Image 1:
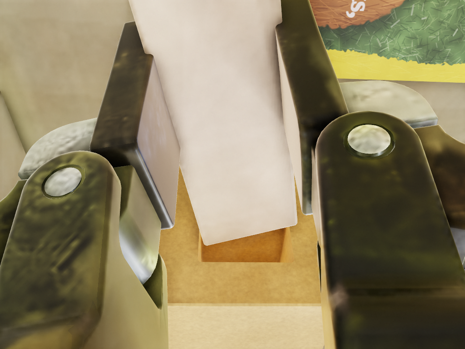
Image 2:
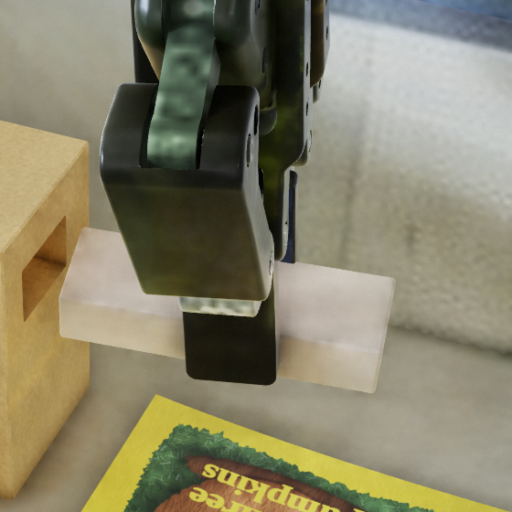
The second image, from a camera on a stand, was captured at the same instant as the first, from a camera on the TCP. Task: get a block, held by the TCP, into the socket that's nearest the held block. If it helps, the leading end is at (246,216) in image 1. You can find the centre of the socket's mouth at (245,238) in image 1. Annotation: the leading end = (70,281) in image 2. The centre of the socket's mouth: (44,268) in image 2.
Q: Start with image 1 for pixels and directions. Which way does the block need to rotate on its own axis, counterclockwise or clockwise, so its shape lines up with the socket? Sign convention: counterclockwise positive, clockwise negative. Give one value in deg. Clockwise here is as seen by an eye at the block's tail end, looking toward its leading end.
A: -9

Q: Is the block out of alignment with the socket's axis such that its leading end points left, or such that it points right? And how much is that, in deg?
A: Right, 11°

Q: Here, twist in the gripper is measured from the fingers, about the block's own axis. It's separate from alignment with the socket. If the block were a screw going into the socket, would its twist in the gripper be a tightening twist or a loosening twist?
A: It would be a loosening twist of 9 degrees.

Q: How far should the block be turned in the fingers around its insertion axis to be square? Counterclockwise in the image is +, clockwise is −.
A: -9°

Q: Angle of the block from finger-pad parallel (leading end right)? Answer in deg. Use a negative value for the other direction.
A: 0

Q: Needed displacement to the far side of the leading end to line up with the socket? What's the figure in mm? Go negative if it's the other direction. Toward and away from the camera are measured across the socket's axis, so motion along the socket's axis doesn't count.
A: -1.8

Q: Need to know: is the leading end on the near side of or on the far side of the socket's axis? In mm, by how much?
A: Far side, 1.8 mm
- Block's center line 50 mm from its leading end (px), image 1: (211,37)
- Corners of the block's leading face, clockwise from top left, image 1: (198,207), (283,188), (298,225), (204,247)
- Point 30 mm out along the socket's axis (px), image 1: (252,155)
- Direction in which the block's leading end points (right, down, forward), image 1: [0.15, 0.74, 0.65]
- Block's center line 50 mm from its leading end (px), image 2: (273,316)
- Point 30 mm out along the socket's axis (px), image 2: (158,298)
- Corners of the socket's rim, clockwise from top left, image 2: (65,214), (66,265), (23,323), (21,271)
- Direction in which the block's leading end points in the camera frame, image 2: [-0.97, -0.18, 0.17]
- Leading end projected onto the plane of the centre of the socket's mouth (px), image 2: (45,274)
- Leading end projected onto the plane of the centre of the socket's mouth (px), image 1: (244,232)

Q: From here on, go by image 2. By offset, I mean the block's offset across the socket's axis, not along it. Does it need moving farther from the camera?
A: No.

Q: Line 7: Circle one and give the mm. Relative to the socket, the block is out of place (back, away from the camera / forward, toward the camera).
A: Back, away from the camera, 1.2 mm

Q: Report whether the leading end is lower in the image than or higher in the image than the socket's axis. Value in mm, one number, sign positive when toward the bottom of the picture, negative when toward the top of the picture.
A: 1.4

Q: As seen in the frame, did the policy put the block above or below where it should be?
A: Below
